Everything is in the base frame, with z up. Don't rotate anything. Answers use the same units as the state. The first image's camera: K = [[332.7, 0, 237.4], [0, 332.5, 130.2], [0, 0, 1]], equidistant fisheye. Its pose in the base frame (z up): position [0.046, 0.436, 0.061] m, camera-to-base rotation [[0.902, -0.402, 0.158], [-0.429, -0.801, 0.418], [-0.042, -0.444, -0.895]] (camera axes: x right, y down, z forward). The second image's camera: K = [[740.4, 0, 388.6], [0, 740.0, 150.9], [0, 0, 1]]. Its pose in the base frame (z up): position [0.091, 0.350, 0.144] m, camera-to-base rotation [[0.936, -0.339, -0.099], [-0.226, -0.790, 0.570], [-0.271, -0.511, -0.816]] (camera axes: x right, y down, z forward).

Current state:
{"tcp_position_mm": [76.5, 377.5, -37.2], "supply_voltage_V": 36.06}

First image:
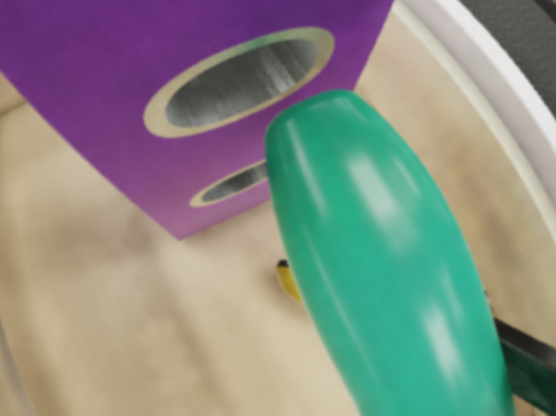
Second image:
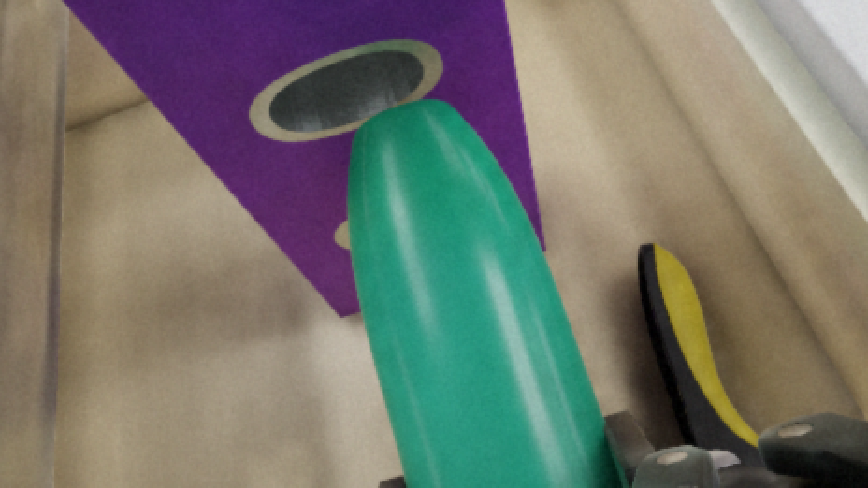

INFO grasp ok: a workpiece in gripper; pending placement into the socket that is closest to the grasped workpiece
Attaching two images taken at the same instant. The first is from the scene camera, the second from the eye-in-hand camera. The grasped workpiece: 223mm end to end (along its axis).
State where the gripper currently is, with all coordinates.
[76.5, 377.5, -37.2]

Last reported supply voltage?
36.06 V

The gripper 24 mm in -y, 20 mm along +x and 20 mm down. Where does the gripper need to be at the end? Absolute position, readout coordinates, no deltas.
[96.5, 353.5, -57.2]

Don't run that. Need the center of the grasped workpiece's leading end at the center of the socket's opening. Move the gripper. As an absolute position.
[64.5, 387.9, -34.3]
